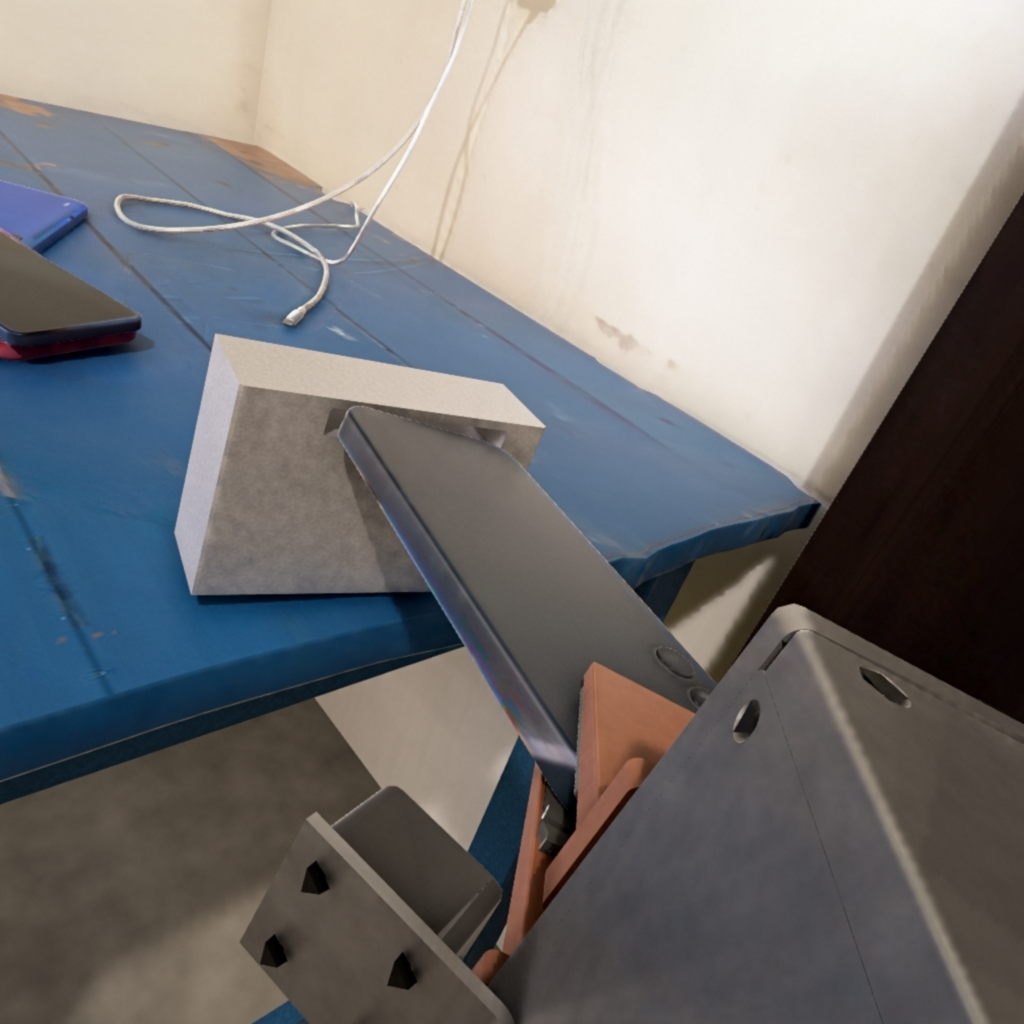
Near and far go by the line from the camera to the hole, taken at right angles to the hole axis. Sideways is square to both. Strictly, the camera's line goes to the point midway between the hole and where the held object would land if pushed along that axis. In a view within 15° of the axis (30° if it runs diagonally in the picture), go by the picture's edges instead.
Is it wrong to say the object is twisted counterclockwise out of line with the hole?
Yes
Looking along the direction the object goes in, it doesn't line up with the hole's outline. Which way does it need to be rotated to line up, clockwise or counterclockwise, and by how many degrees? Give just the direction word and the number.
counterclockwise 8
